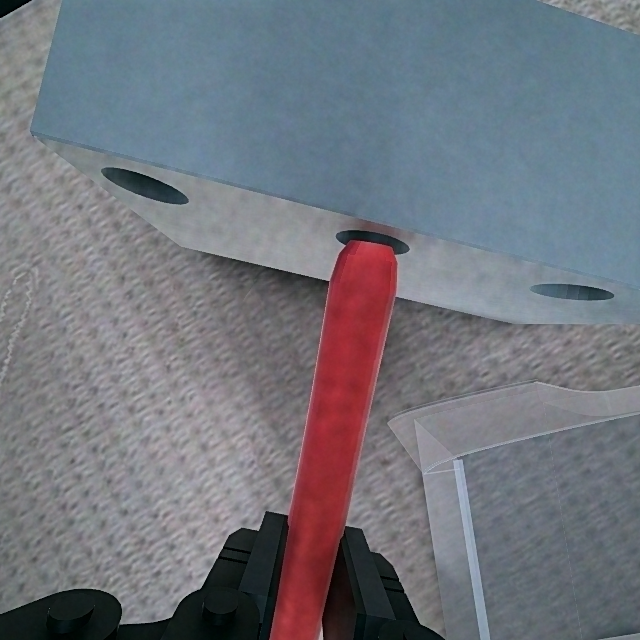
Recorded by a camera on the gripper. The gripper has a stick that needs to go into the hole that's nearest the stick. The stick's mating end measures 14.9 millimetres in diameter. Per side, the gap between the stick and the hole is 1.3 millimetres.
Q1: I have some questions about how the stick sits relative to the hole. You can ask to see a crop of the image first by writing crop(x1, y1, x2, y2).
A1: crop(170, 90, 520, 440)
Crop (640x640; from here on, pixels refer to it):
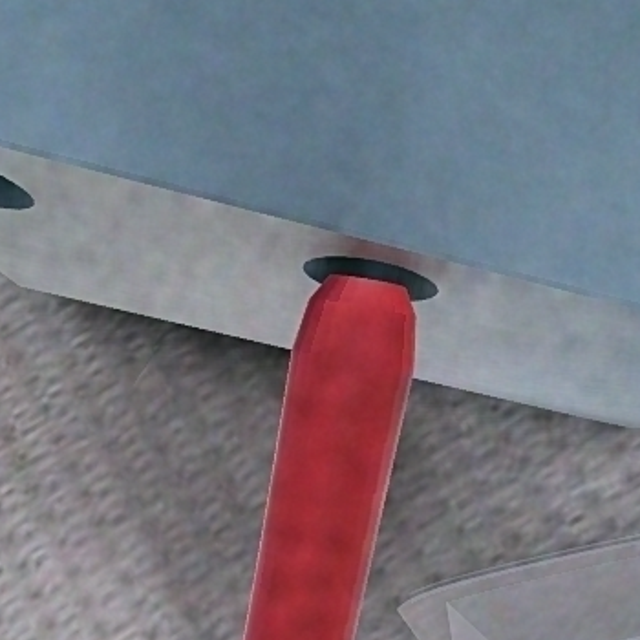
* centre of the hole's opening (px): (369, 280)
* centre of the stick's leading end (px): (368, 281)
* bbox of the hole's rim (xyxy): [302, 256, 438, 301]
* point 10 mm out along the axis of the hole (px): (353, 356)
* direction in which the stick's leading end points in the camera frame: [0.19, -0.97, -0.17]
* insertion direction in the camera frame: [0.21, -0.98, 0.03]
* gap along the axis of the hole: 2 mm
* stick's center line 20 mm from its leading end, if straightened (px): (333, 446)
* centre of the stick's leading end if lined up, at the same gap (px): (366, 294)
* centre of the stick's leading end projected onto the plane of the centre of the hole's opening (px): (371, 265)
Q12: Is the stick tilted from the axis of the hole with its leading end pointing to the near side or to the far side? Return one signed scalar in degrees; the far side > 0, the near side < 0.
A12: -12
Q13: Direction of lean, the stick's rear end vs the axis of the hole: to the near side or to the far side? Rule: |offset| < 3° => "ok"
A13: far side
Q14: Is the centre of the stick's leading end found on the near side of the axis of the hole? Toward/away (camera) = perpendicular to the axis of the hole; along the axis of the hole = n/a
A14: yes
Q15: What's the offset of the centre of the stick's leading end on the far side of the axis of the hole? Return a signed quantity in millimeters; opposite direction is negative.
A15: -6
